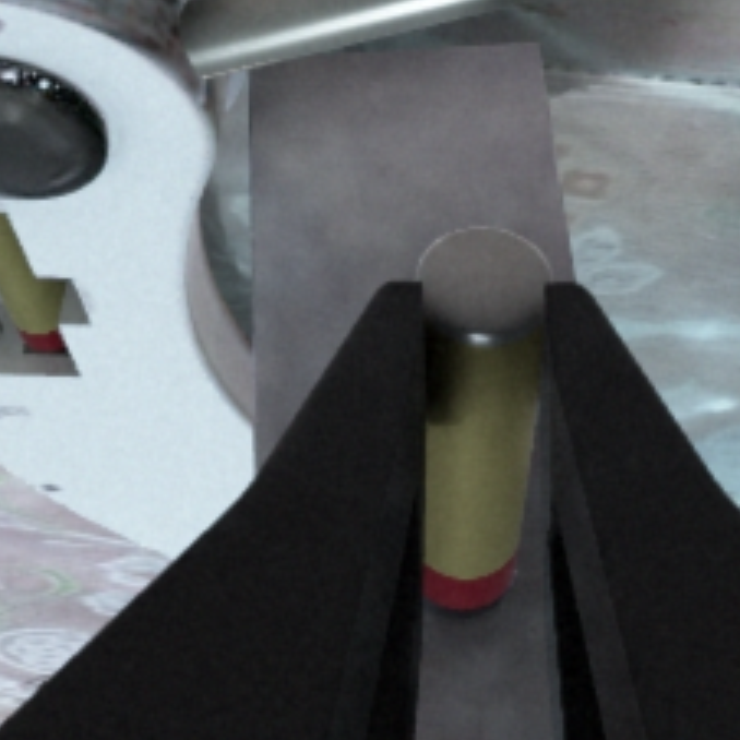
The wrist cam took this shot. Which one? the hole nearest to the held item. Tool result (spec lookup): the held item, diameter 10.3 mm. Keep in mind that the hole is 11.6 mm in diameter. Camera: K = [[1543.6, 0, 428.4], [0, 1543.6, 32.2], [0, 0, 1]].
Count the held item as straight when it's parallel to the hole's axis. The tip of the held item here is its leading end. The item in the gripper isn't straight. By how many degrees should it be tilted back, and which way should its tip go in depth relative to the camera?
9°, tip away from the camera
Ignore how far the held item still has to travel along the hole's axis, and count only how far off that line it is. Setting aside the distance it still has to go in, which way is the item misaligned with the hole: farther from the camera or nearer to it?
Nearer
